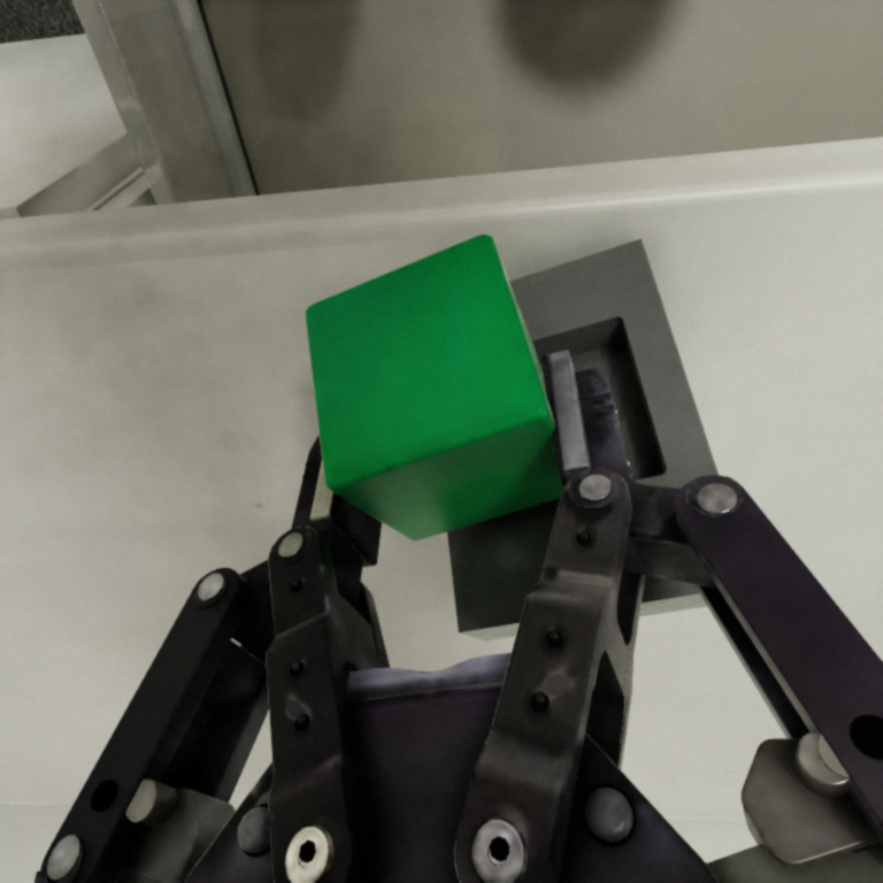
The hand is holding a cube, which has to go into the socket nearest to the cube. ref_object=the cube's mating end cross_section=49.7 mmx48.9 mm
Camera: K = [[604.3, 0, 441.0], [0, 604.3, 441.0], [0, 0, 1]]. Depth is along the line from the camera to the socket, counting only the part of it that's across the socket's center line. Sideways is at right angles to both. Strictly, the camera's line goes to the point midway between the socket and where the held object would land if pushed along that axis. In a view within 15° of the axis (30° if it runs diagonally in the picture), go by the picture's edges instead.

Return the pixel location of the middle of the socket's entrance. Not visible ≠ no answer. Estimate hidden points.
[554, 411]
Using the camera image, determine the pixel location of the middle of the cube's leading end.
[474, 439]
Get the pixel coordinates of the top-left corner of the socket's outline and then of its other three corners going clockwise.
[462, 361], [622, 314], [667, 473], [483, 513]
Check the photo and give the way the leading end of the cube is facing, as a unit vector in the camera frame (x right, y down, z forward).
[0.33, 0.38, 0.87]
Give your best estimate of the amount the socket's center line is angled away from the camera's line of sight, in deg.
27
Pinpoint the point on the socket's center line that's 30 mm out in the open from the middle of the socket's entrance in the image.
[531, 361]
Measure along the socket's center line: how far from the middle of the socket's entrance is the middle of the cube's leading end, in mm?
6 mm
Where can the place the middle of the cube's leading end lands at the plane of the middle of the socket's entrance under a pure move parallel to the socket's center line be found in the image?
[480, 446]
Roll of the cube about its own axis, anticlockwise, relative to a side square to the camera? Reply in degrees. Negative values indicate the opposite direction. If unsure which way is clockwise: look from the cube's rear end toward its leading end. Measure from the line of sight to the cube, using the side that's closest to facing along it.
-20
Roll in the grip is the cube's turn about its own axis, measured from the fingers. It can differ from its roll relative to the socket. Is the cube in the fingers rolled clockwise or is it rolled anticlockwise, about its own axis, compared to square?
anticlockwise
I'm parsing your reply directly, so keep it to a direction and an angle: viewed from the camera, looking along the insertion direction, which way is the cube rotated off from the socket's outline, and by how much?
counterclockwise 5°
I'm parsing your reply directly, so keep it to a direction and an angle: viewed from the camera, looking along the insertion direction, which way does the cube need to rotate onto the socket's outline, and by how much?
clockwise 5°
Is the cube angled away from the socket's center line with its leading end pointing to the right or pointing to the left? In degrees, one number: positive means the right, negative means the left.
-1
